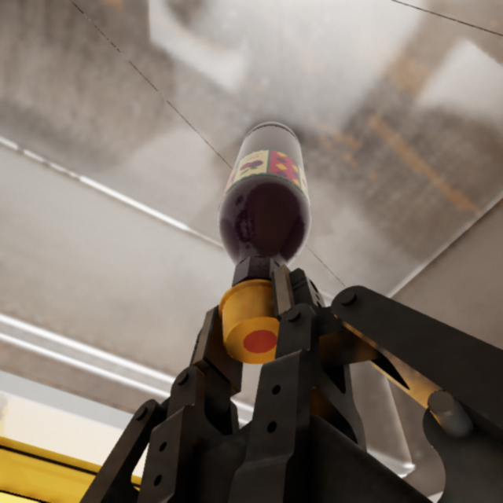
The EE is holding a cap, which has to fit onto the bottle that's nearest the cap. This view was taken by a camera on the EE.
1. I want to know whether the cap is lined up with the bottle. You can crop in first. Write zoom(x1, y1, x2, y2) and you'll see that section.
zoom(200, 260, 300, 360)
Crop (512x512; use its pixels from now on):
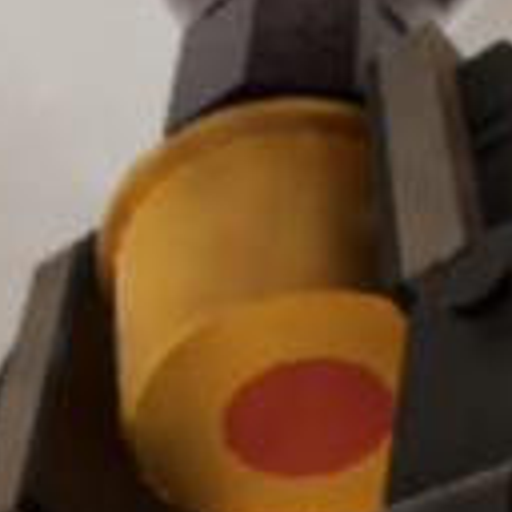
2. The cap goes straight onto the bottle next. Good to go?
Not yet. Tilt the cap's rear end 10.5° left and 2.1° farther from the camera, pivoting on its leading end. Then guide it straight on.
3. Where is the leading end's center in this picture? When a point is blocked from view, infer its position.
[281, 243]
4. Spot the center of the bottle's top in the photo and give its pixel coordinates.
[291, 187]
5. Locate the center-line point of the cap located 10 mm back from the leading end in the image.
[294, 326]
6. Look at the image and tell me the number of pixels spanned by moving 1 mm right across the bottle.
10.7
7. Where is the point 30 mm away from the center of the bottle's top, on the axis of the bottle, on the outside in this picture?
[265, 452]
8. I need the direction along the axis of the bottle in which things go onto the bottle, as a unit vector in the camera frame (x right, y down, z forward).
[0.08, -0.57, 0.82]
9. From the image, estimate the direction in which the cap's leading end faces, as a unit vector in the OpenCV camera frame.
[-0.10, -0.55, 0.83]
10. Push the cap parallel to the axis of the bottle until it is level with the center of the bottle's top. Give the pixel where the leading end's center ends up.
[286, 189]
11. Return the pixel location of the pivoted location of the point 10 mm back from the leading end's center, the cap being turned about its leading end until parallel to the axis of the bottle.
[272, 328]
